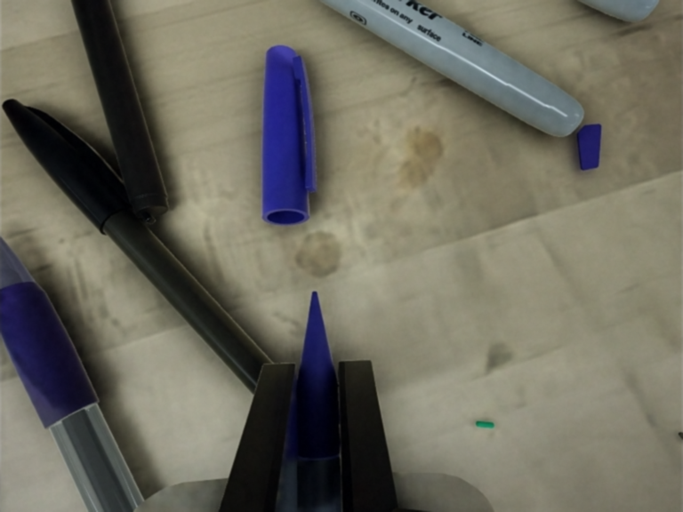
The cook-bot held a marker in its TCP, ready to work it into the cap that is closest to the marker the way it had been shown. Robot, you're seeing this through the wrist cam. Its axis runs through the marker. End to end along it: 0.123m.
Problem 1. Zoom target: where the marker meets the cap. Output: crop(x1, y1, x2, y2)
crop(190, 120, 520, 450)
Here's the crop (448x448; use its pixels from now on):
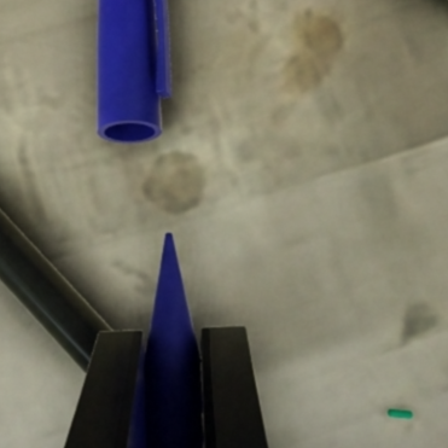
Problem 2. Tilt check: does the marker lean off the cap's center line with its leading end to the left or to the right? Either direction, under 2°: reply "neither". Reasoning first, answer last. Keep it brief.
Leading end at (168, 232)
30 mm back along its center line: (174, 437)
If it were straight, that would be at (177, 437)
The difference has a component of 3.2 px to the left
At about 6.93 px/mm, that's 3.2 / 6.93 = 0.5 mm
Its tail end leans asin(0.5 / 30) = 1° that way, so its leading end points to the right
Final answer: neither
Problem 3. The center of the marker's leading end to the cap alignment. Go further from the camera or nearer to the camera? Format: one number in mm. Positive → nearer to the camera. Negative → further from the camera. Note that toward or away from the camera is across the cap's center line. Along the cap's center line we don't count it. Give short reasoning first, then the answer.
Leading end at (168, 232), cap at (129, 132)
Gap along the axis ≈ 20.7 mm
Pushed straight in, it lands at (163, 111)
Its miss has a component of 19.9 px nearer to the camera
Scale that way ≈ 2.1 px/mm
Offset = 19.9 / 2.1 = 9.5 mm
Final answer: -9.5
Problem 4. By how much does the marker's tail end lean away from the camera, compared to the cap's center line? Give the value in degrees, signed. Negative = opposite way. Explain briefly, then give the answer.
If it were straight, the marker would be seen about 80° from end-on
It's seen about 81° from end-on
Its tail end leans 81 - 80 = 1° further from the camera, so its leading end points nearer to the camera
Final answer: +1
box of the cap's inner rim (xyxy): [104, 123, 155, 141]
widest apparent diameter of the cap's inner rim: 51 px
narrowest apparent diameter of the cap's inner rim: 18 px
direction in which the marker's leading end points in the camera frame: [-0.05, -0.97, 0.25]
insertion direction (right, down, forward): [-0.06, -0.96, 0.26]
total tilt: 1°
